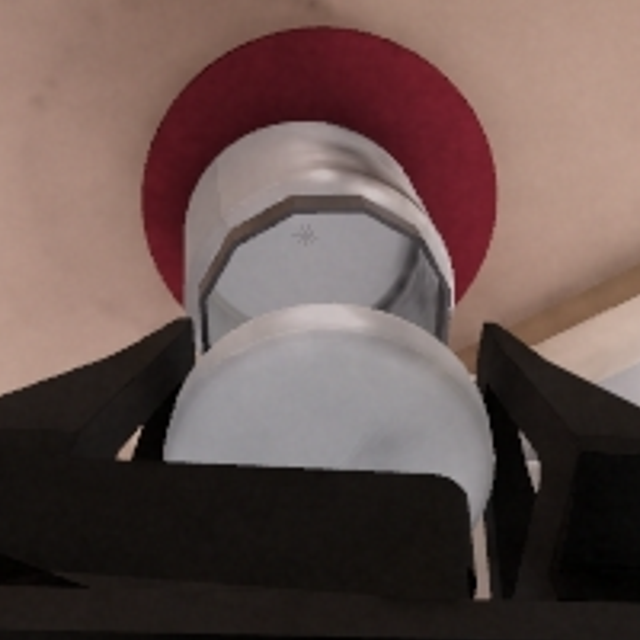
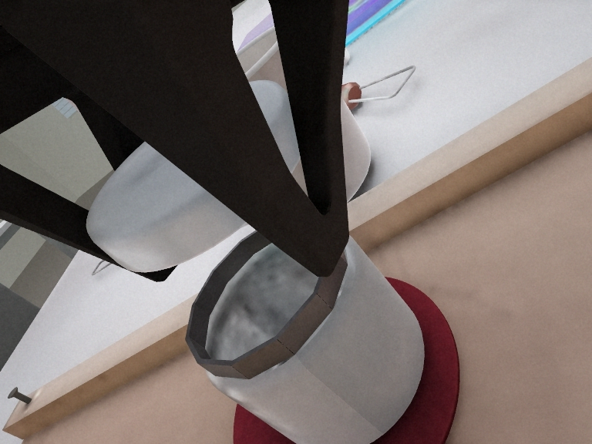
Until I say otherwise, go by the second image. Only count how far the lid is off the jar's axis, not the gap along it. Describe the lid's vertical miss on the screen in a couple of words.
Too far up
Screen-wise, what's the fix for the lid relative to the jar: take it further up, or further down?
Take it further down on the screen.
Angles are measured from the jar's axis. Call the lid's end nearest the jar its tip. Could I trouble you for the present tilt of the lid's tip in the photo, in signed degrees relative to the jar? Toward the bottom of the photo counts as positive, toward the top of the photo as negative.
+4°
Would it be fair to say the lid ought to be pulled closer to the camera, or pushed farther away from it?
pulled
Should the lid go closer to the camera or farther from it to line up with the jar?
Closer
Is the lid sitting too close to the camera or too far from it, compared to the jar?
Too far
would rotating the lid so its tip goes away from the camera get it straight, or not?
no
